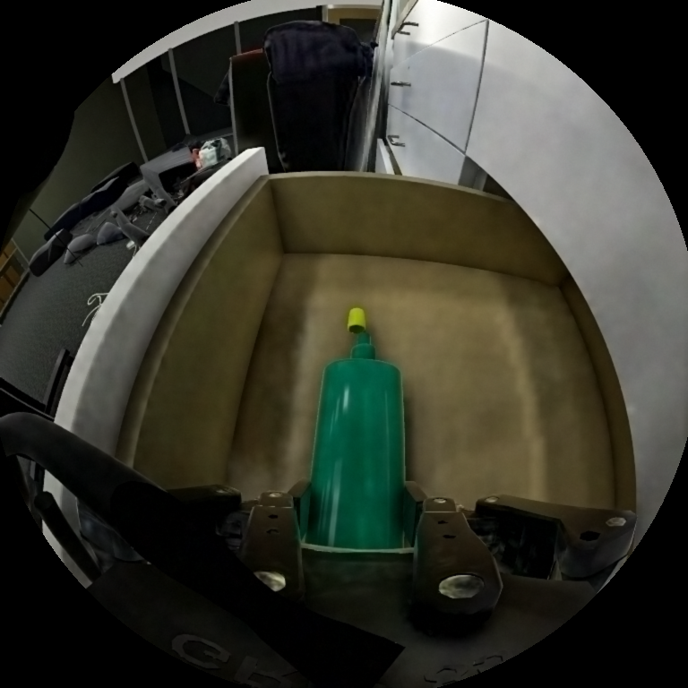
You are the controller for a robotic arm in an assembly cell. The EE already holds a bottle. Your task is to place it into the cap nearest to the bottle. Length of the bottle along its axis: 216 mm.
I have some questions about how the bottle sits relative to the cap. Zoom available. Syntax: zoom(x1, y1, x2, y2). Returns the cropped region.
zoom(300, 300, 400, 400)
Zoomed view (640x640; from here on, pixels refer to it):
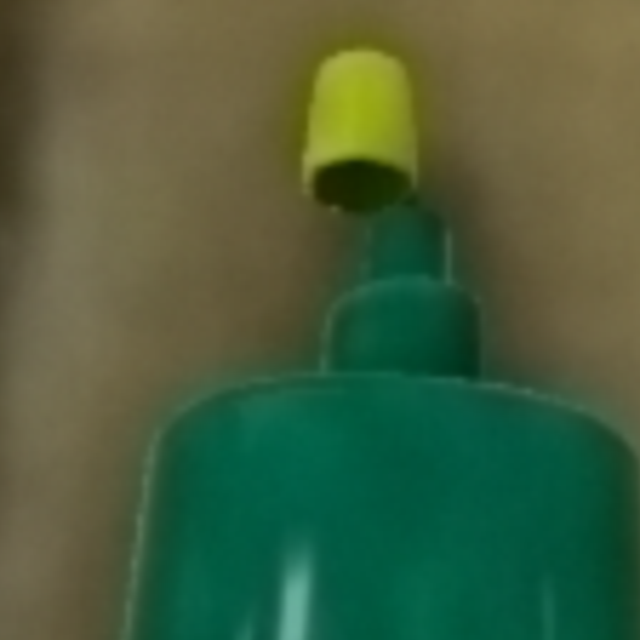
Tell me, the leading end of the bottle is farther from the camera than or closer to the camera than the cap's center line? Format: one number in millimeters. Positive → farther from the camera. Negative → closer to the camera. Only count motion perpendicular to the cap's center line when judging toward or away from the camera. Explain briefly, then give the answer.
Leading end at (407, 232), cap at (360, 186)
Gap along the axis ≈ 3.2 mm
Pushed straight in, it lands at (407, 206)
Its miss has a component of 18.8 px farther from the camera
Scale that way ≈ 5.27 px/mm
Offset = 18.8 / 5.27 = 3.6 mm
So: 3.6
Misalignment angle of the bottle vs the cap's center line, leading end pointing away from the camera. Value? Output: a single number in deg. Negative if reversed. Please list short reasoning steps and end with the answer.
Leading end at (407, 232)
30 mm back along its center line: (401, 483)
If it were straight, that would be at (404, 500)
The difference has a component of 14.6 px closer to the camera
At about 4.07 px/mm, that's 14.6 / 4.07 = 3.6 mm
Its rear end leans asin(3.6 / 30) = 7° that way, so its leading end points farther from the camera
So: 7
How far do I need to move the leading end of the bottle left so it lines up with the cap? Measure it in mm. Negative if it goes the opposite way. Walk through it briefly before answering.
Leading end at (407, 232), cap at (360, 186)
Gap along the axis ≈ 3.2 mm
Pushed straight in, it lands at (407, 206)
Its miss has a component of 47.5 px right
Scale that way ≈ 9.59 px/mm
Offset = 47.5 / 9.59 = 5.0 mm
So: 5.0
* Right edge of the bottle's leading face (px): (448, 233)
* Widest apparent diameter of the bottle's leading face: 83 px
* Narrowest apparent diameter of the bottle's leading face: 52 px
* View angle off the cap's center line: 56 degrees
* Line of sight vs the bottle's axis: 51 degrees
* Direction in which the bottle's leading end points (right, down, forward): [0.06, -0.80, 0.60]
